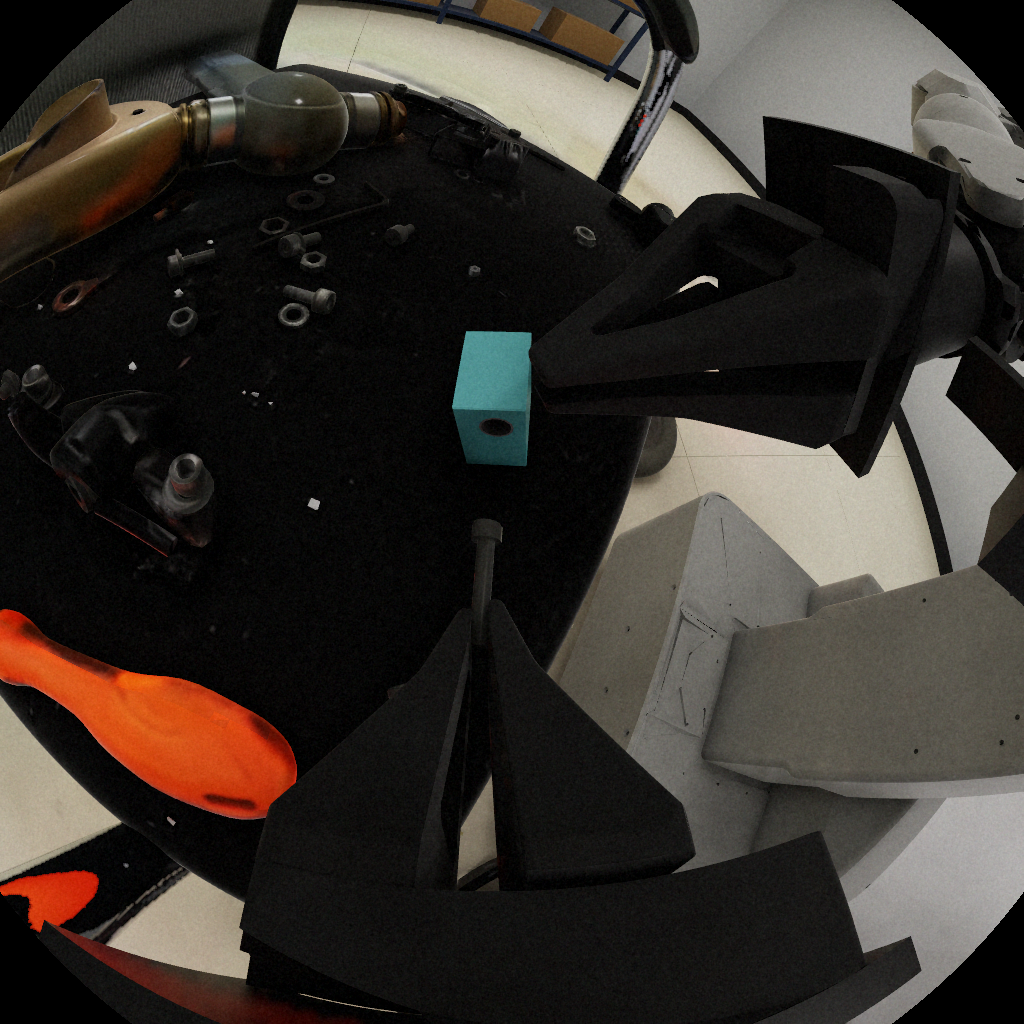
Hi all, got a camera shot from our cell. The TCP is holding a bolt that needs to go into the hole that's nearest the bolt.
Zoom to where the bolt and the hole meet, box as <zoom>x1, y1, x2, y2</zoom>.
<zoom>290, 370, 590, 670</zoom>
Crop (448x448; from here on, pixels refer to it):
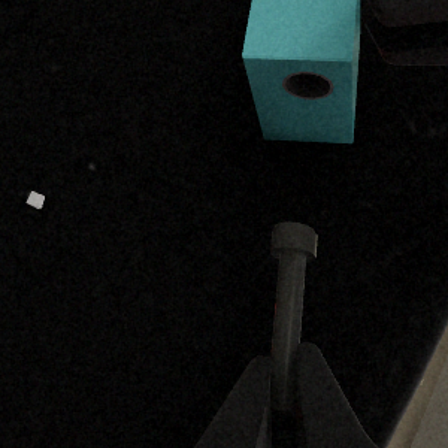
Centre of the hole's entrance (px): (307, 86)
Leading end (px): (295, 229)
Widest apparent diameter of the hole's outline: 45 px
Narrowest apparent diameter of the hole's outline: 24 px
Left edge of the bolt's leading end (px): (272, 226)
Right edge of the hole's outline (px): (330, 88)
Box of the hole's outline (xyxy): [285, 73, 330, 97]
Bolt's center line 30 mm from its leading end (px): (279, 394)
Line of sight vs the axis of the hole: 58°
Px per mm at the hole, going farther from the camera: 2.7
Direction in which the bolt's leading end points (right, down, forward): [0.07, -0.91, 0.41]
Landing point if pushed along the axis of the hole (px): (309, 86)
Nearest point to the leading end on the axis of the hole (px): (293, 228)
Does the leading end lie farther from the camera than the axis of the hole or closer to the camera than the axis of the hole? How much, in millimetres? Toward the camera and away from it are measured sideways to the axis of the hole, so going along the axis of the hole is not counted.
Farther, 0.1 mm
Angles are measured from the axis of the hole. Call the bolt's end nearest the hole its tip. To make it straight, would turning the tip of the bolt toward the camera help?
Yes
